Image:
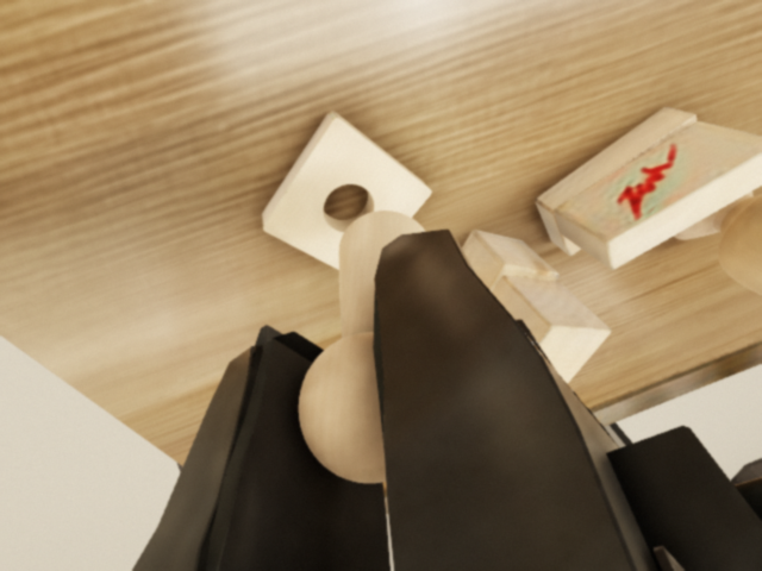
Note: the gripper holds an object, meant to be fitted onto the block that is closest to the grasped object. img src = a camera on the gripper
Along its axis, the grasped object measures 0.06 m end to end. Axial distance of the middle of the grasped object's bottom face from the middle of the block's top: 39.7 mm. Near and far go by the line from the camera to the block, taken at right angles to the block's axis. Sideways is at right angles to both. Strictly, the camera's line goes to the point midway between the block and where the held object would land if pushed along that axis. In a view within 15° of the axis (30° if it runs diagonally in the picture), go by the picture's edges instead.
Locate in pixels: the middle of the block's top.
[349, 210]
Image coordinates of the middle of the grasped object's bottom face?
[385, 255]
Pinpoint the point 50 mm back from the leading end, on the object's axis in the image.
[370, 402]
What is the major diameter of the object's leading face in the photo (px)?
93 px
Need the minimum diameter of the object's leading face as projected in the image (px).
85 px
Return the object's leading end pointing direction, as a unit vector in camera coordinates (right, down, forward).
[0.05, -0.50, 0.87]
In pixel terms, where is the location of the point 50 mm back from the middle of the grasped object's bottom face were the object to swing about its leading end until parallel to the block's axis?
[468, 421]
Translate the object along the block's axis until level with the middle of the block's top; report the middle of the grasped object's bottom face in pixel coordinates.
[355, 194]
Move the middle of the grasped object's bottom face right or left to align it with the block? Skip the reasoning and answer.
Left
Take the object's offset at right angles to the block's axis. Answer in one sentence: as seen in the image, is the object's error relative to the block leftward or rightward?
Its error is rightward.
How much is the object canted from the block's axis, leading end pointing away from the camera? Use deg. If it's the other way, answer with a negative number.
13
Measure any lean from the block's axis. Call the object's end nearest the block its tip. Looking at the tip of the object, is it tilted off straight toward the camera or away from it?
Away
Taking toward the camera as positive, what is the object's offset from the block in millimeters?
5 mm
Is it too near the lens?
Yes
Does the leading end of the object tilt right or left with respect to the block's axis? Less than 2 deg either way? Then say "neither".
Right
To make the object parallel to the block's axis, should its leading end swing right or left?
Left
